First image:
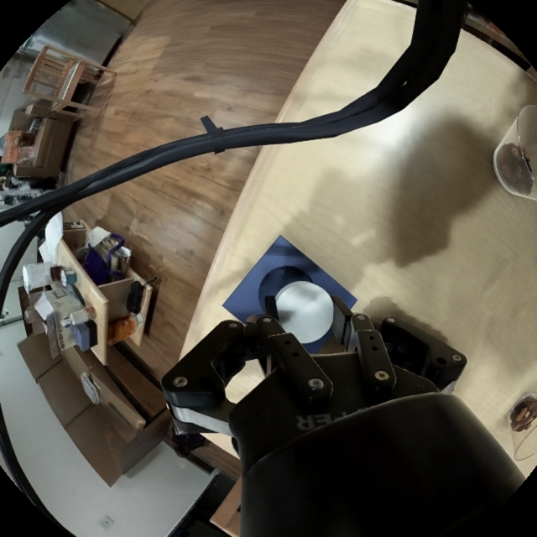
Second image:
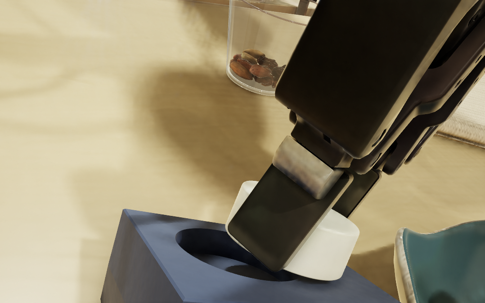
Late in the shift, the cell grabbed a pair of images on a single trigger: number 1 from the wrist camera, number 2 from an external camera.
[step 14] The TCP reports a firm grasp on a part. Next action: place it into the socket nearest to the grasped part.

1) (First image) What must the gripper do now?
Swing the part's back end 6° up in the image, pivoting on its leading end. Shift the part 10 mm left and 12 mm up in the image. Then guide it straight in.
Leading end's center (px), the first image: [300, 309]
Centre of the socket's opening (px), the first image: [287, 294]
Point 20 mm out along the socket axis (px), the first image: [290, 295]
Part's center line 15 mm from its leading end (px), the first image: [304, 313]
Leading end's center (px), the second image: [283, 248]
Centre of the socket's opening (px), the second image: [239, 252]
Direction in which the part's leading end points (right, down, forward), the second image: [-0.36, 0.92, 0.13]
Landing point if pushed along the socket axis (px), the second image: [279, 260]
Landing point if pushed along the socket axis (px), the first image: [299, 309]

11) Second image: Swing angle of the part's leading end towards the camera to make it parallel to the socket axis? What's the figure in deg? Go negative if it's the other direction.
1

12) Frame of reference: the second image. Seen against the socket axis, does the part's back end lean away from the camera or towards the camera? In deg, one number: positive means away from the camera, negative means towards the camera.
-1

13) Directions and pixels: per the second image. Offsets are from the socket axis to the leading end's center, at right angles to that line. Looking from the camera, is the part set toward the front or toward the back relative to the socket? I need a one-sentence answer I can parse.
It is set toward the back.
